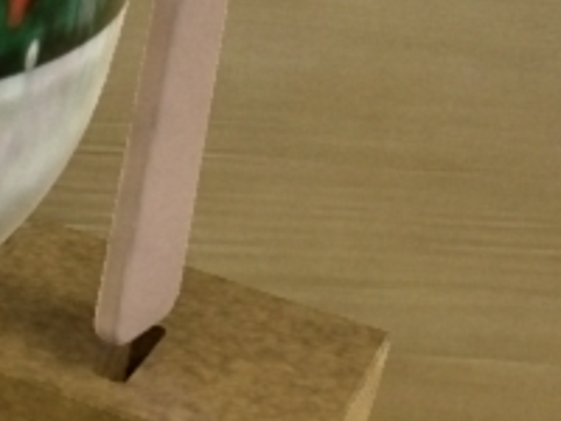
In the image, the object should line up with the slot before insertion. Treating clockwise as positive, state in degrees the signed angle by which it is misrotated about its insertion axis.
+11.9°
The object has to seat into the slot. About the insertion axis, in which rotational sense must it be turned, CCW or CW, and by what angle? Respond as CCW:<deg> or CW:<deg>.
CCW:11.9
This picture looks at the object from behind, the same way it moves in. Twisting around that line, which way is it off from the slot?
Clockwise.
